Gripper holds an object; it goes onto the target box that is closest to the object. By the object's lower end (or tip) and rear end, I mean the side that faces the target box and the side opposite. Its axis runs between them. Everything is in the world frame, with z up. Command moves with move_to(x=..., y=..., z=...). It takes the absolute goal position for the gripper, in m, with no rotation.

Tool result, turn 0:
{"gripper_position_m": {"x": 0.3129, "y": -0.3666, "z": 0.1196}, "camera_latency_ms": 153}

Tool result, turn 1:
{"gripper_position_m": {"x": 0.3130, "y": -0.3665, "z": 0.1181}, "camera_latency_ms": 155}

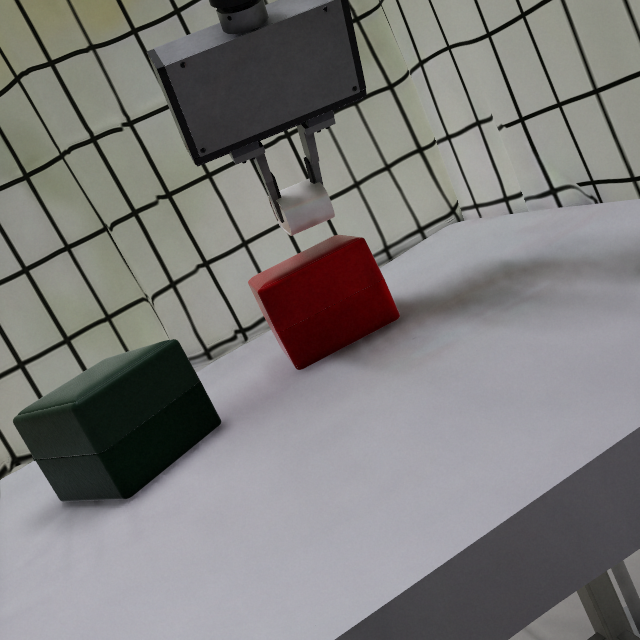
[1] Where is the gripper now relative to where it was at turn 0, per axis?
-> {"x": 0.0001, "y": 0.0001, "z": -0.0015}
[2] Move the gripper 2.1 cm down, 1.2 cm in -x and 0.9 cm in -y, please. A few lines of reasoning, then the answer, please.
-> Now at {"x": 0.3130, "y": -0.3665, "z": 0.1181}
Move by {"x": -0.0120, "y": -0.0090, "z": -0.0210}
x: 0.3130 - 0.0120 = 0.3010
y: -0.3665 - 0.0090 = -0.3755
z: 0.1181 - 0.0210 = 0.0971
Final answer: move_to(x=0.3010, y=-0.3755, z=0.0971)
